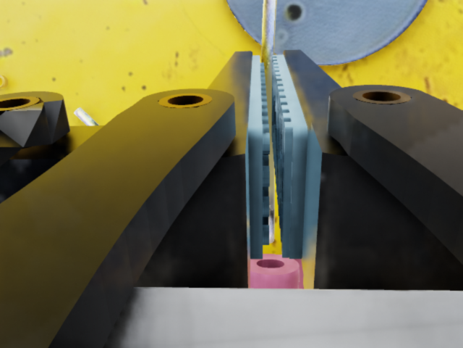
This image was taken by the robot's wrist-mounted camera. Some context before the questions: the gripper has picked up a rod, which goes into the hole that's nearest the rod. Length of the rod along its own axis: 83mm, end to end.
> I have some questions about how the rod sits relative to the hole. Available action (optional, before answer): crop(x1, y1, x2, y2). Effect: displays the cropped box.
crop(200, 130, 390, 320)
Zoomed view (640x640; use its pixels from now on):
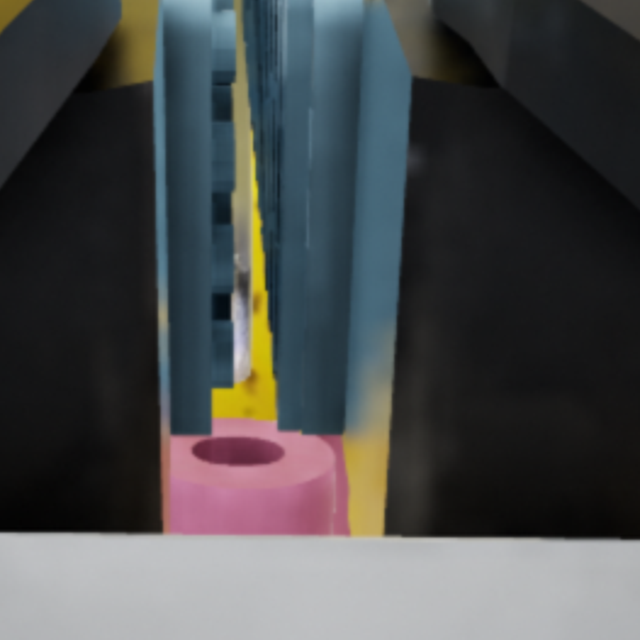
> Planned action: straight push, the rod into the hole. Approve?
Not yet. Tilt the rod's tail end 15.6 degrees away from the camera, pivoting on its leading end. Shift the rod 0.0038 m away from the camera. Then slide it straight in.
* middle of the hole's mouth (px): (237,450)
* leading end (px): (232,375)
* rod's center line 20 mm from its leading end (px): (236,185)
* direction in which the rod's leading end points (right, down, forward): [0.02, 0.91, 0.42]
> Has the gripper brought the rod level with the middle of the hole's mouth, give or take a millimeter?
no
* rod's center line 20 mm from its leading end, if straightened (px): (238,166)
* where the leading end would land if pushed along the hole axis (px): (230,465)
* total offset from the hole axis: 0.0039 m
